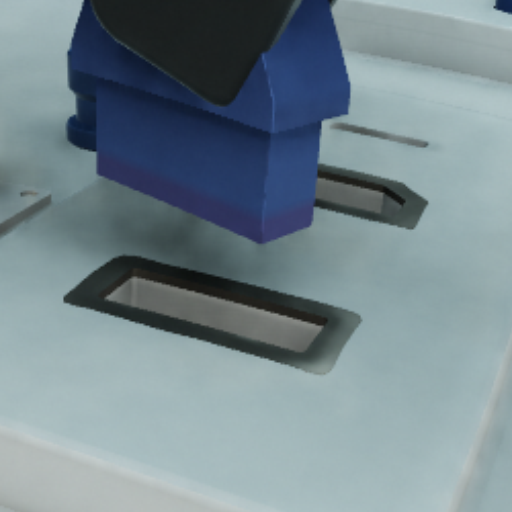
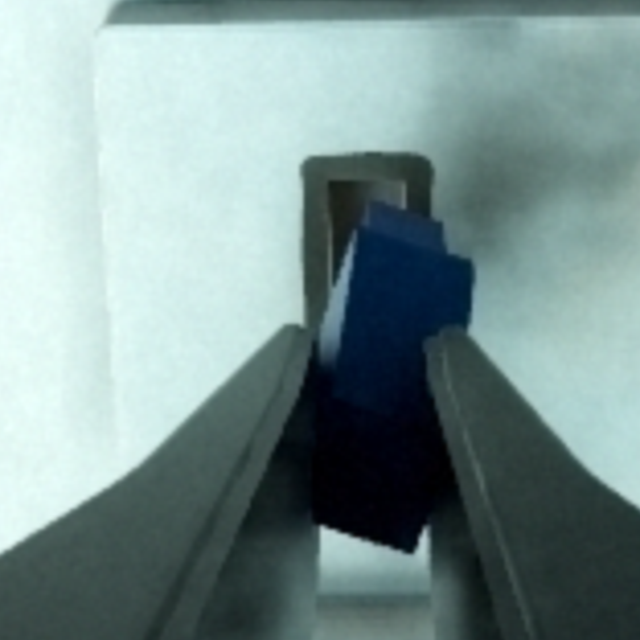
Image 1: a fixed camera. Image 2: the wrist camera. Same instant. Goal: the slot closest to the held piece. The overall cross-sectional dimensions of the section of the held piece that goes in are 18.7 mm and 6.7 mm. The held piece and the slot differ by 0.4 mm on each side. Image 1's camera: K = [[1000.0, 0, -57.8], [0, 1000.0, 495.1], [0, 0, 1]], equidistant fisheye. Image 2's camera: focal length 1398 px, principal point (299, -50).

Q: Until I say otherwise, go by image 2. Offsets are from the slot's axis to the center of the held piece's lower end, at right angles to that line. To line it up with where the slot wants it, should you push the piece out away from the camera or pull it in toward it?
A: Push out
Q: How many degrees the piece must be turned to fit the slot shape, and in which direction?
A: 19° counterclockwise
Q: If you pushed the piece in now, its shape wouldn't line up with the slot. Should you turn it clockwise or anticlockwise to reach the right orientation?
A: Turn it anticlockwise.
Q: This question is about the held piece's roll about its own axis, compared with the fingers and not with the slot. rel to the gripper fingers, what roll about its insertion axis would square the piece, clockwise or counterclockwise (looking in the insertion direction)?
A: counterclockwise
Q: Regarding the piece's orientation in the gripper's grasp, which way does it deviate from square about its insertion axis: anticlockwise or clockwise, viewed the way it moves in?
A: Clockwise
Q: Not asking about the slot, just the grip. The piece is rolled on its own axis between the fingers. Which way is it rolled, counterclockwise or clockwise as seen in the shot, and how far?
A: Clockwise, 19°
